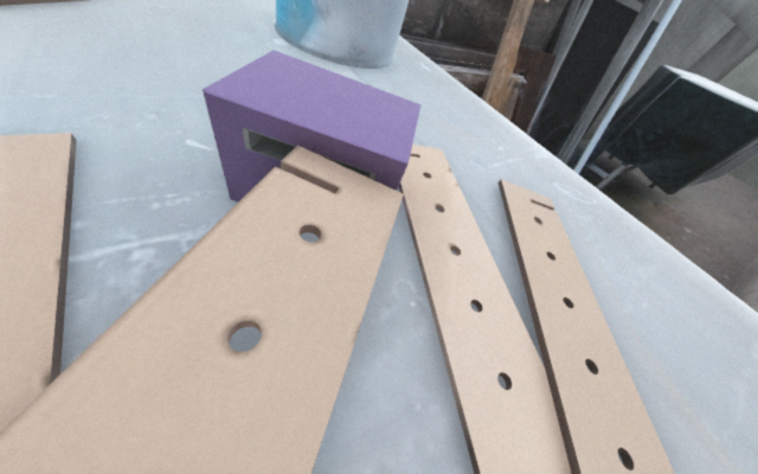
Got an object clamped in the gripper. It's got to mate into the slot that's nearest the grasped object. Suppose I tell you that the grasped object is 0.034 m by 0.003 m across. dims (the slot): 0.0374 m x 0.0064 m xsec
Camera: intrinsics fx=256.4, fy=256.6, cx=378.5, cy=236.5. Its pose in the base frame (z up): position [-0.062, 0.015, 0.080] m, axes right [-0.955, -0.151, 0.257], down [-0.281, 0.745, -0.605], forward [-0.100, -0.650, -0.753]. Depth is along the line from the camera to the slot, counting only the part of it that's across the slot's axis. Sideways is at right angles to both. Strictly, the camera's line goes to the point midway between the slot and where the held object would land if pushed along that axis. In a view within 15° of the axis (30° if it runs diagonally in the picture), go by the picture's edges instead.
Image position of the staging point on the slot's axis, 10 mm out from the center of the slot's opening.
(296, 180)
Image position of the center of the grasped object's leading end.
(350, 173)
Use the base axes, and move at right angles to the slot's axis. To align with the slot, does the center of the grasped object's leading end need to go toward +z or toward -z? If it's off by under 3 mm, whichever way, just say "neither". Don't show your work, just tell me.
neither
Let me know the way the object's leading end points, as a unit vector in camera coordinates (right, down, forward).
[0.26, -0.69, 0.67]
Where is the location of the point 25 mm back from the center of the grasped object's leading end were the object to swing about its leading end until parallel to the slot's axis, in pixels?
(321, 234)
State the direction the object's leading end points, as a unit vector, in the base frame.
[-0.12, -0.99, -0.02]
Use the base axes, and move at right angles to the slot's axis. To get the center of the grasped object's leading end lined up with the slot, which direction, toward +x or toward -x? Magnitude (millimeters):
+x, 13 mm
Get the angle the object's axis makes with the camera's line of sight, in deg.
38 degrees
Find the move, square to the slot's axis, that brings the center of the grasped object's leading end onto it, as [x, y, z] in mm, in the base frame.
[12.9, -0.6, -1.4]
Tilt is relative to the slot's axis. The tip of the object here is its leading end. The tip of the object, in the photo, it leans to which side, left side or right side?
right
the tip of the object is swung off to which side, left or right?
right
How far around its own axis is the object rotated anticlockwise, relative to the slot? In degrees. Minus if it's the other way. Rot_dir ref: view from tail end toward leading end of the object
-4
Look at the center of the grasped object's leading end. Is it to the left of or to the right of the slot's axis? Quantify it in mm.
right, 12 mm
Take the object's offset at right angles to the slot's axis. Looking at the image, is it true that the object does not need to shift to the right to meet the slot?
Yes
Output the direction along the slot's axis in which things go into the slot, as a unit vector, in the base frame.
[-0.04, -1.00, 0.00]
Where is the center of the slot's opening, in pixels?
(309, 160)
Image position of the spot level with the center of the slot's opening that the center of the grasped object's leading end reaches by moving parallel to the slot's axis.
(351, 171)
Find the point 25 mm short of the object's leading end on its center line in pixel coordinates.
(314, 230)
